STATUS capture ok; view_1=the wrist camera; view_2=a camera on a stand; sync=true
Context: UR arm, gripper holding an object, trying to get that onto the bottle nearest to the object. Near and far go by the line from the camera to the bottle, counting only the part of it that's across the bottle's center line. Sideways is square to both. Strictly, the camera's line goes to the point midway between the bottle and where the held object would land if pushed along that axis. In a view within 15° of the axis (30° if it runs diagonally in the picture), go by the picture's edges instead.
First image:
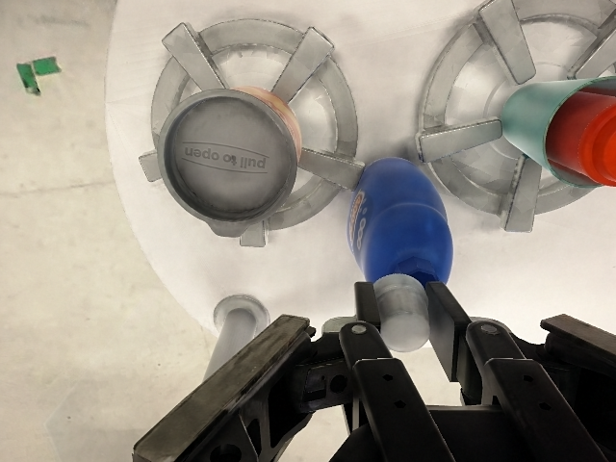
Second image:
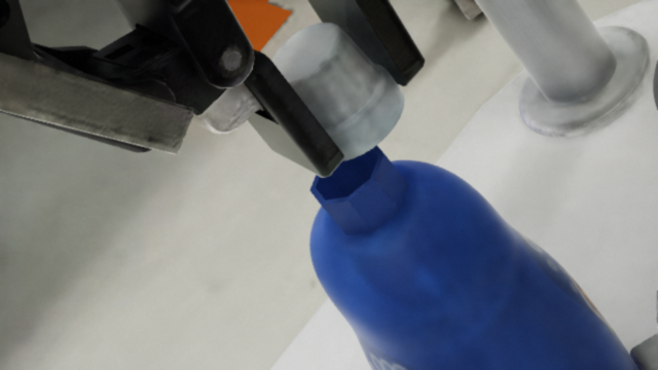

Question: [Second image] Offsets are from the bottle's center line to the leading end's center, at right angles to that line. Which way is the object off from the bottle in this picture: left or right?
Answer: right
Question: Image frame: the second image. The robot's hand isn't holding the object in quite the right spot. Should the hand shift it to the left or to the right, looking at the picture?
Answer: It should shift it to the left.
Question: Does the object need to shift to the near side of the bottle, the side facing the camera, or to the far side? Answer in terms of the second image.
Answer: near
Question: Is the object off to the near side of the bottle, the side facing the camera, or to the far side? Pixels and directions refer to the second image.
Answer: far
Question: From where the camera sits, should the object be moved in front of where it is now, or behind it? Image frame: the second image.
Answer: in front
